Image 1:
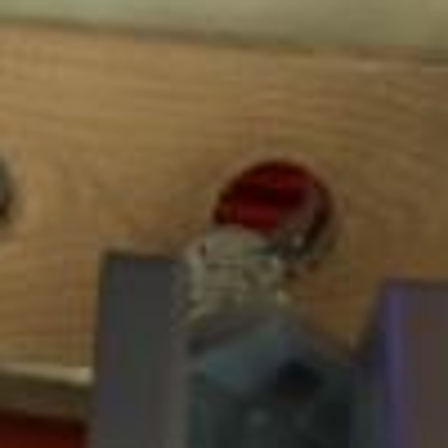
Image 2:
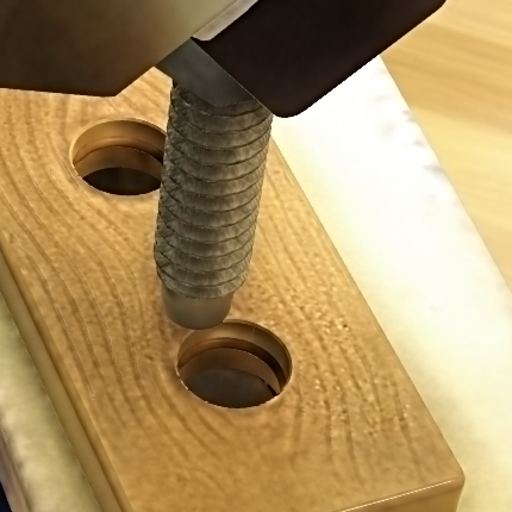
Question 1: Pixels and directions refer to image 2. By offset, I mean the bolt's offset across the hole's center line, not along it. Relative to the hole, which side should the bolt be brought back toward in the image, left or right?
Right

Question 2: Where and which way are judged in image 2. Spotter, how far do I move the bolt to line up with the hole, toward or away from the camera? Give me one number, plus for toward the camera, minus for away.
+3.5 mm

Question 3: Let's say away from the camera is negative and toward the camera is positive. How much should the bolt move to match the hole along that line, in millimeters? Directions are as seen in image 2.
+3.5 mm
